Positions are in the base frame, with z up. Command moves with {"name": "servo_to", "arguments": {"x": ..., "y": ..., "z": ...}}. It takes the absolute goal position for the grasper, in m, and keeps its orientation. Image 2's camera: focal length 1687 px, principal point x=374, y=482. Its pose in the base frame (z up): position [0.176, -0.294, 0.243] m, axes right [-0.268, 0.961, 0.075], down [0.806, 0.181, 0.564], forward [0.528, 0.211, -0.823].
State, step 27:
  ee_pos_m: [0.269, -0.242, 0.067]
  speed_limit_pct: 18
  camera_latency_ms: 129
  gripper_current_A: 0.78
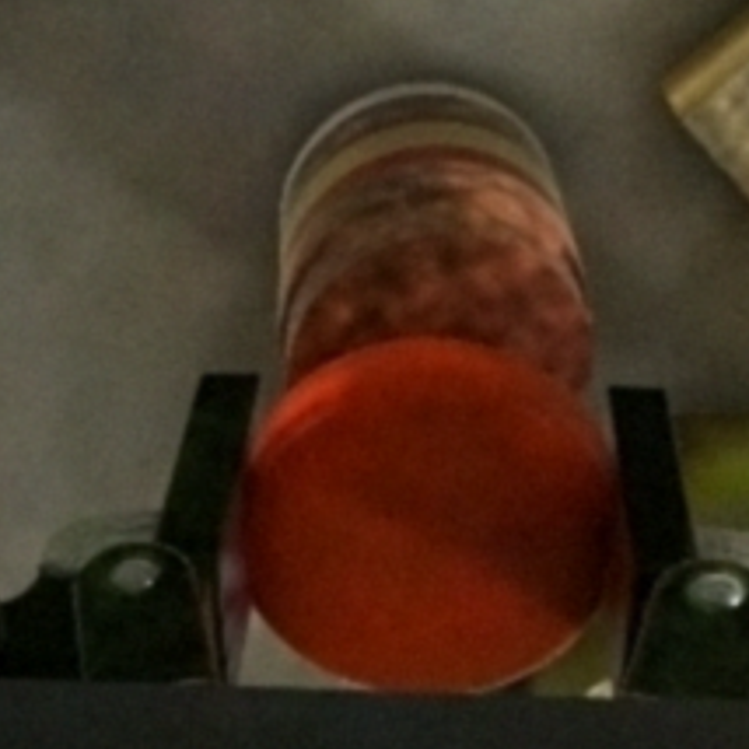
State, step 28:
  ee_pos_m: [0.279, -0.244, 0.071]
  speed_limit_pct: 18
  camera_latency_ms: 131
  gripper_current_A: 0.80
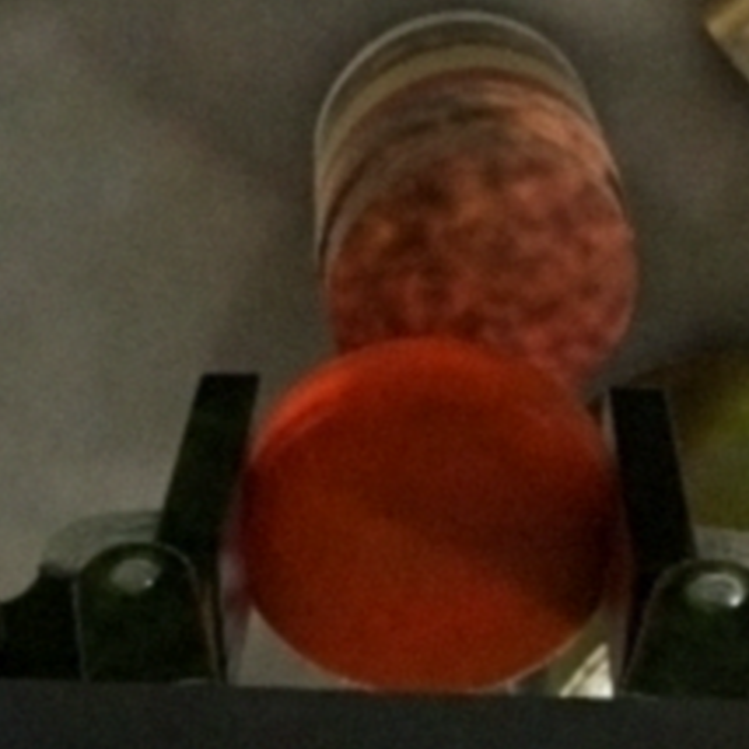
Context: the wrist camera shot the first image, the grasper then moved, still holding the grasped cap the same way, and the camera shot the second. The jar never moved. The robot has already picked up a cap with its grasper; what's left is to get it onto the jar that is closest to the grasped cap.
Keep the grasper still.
{"name": "servo_to", "arguments": {"x": 0.279, "y": -0.244, "z": 0.071}}
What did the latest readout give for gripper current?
0.80 A
